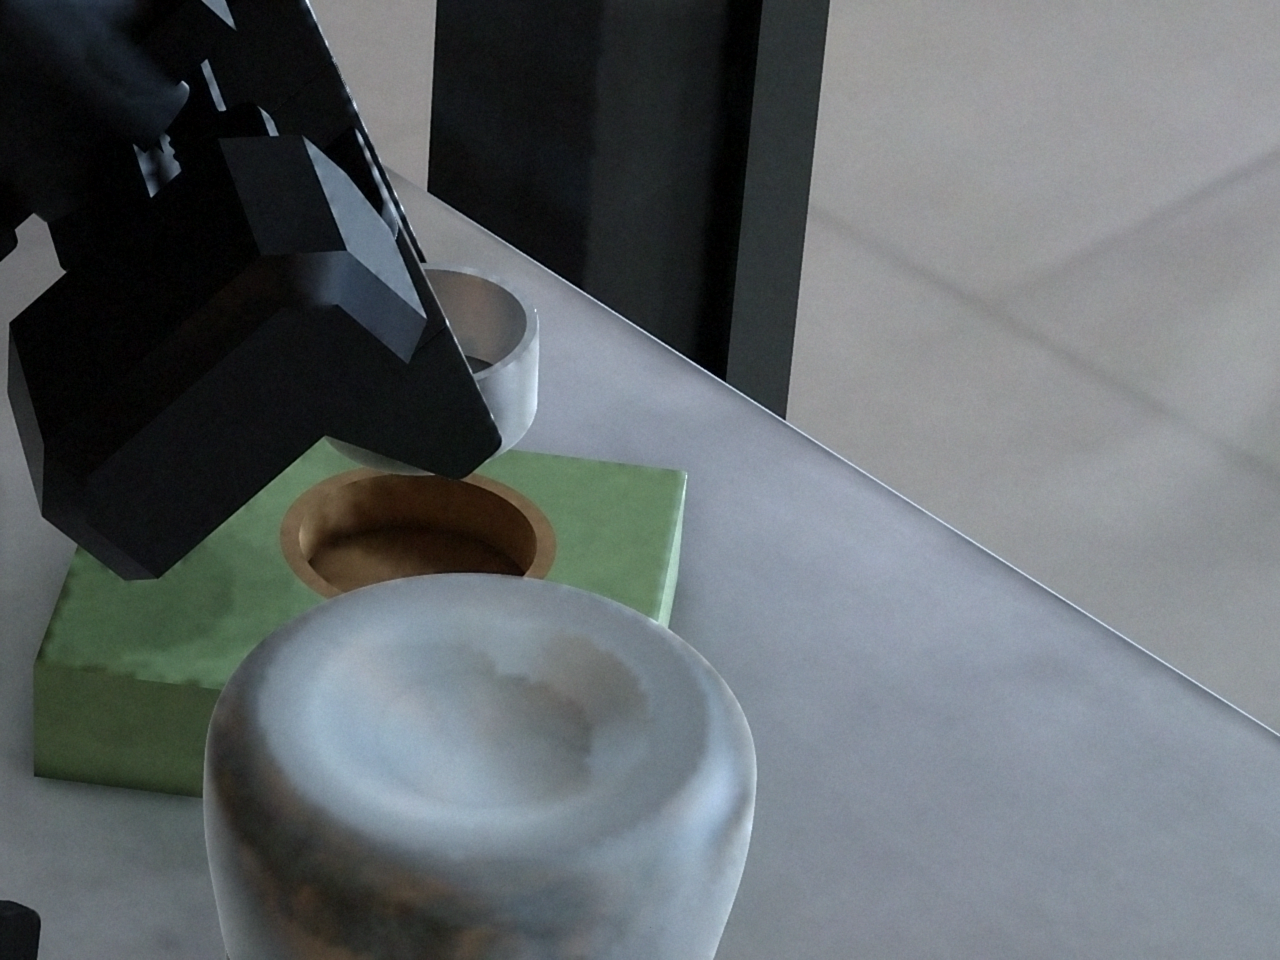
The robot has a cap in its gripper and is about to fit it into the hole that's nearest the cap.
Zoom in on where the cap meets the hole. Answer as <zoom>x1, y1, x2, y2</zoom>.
<zoom>230, 270, 650, 690</zoom>
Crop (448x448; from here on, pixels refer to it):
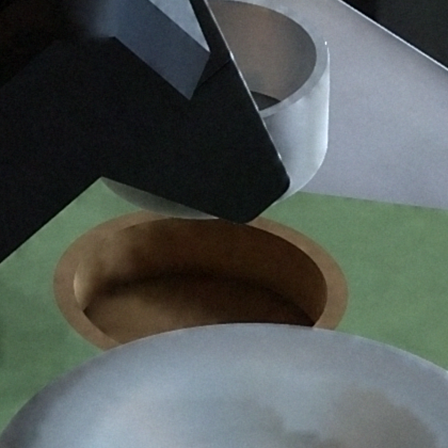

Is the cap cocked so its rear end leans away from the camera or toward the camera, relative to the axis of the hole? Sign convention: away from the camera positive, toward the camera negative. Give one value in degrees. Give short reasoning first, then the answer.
If it were straight, the cap would be seen about 55° from end-on
It's seen about 54° from end-on
Its rear end leans 55 - 54 = 1° toward the camera, so its bottom points away from the camera
So: -1

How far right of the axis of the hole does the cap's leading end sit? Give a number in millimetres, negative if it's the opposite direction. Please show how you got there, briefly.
Bottom at [209, 155], hole at [201, 287]
Gap along the axis ≈ 26.6 mm
Pushed straight in, it lands at [202, 288]
Its miss has a component of 1.1 px right
Scale that way ≈ 6.06 px/mm
Offset = 1.1 / 6.06 = 0.2 mm
So: 0.2

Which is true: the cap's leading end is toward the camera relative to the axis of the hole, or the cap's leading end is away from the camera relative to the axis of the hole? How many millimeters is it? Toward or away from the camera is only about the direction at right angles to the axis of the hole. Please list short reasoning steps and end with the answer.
Bottom at [209, 155], hole at [201, 287]
Gap along the axis ≈ 26.6 mm
Pushed straight in, it lands at [202, 288]
Its miss has a component of 0.9 px toward the camera
Scale that way ≈ 3.56 px/mm
Offset = 0.9 / 3.56 = 0.3 mm
So: Toward, 0.3 mm

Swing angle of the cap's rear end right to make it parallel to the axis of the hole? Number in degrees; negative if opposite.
5
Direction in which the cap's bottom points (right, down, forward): [0.02, 0.80, 0.60]
